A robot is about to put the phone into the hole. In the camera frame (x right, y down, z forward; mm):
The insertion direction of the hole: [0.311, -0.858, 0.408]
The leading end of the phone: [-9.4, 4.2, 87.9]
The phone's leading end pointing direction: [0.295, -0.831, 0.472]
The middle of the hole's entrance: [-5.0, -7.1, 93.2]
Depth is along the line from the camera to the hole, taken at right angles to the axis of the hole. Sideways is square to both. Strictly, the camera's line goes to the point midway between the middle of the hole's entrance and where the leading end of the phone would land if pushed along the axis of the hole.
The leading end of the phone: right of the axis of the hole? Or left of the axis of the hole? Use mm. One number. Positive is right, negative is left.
-0.3

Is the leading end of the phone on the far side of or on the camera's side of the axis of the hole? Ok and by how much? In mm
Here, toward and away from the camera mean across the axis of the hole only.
far side, 0.1 mm

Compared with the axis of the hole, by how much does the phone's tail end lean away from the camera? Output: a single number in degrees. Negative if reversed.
-4
